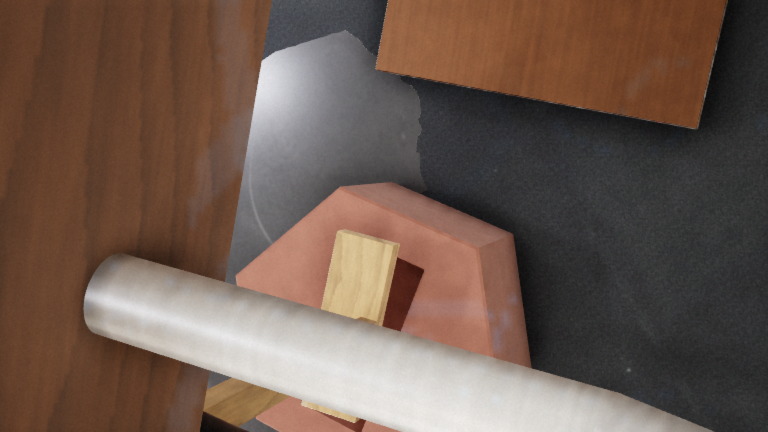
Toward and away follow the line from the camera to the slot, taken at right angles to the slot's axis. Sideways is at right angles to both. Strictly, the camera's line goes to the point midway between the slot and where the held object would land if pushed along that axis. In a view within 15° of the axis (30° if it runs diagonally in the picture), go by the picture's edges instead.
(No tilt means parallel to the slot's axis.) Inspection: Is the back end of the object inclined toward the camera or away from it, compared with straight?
The back end is inclined 2° toward the camera.

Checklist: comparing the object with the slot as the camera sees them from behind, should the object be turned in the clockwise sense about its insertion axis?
Yes

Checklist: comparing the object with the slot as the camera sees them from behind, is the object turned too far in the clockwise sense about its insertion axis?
No

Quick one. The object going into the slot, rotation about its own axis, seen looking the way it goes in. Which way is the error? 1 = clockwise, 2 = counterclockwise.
2

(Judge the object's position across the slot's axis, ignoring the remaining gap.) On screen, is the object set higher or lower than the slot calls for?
higher

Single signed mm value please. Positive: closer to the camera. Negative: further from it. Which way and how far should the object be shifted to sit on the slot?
-8
